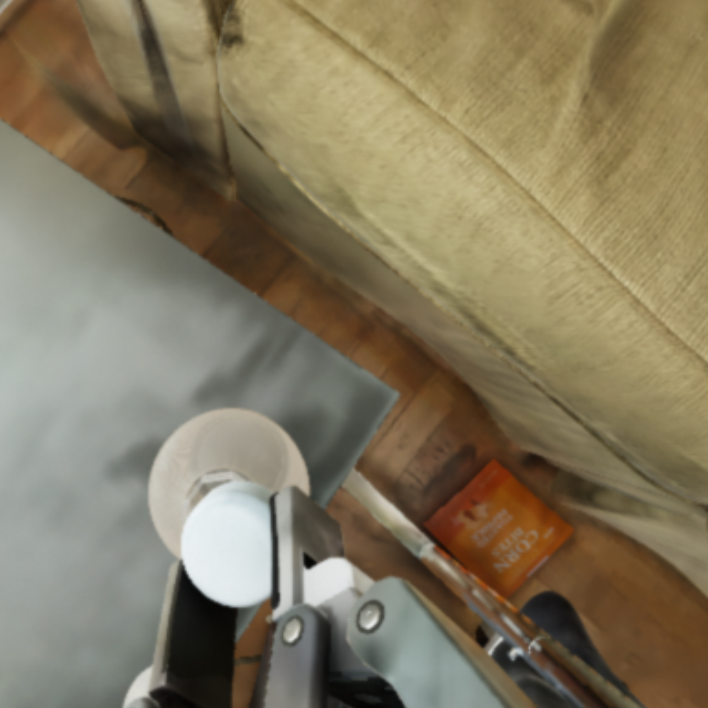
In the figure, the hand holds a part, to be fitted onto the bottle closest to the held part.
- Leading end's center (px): (243, 534)
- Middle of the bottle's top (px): (221, 515)
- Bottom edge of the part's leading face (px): (244, 588)
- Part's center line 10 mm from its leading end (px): (236, 546)
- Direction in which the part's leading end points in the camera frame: [0.18, 0.04, 0.98]
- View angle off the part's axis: 21 degrees
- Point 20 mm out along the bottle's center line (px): (216, 529)
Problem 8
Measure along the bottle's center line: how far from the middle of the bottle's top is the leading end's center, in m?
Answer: Hard to tell from nearly end-on: roughly 0.005 to 0.025 m. A look from the side would help.
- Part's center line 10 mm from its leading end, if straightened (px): (242, 542)
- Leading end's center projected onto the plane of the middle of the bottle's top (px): (244, 526)
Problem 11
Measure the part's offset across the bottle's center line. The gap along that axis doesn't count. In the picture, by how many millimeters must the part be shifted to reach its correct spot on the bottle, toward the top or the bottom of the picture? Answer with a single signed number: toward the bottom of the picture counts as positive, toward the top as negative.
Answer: -3 mm
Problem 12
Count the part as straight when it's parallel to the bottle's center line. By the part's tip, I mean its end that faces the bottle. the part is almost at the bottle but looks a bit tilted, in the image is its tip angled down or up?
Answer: its tip is angled up.
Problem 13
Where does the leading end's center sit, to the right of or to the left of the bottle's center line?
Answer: Right
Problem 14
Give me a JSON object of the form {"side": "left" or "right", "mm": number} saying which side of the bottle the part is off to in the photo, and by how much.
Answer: {"side": "right", "mm": 7}
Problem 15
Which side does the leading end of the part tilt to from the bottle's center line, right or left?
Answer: Right
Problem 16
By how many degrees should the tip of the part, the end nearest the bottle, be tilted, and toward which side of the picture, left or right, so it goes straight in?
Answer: 9° to the left
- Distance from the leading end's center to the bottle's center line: 0.008 m
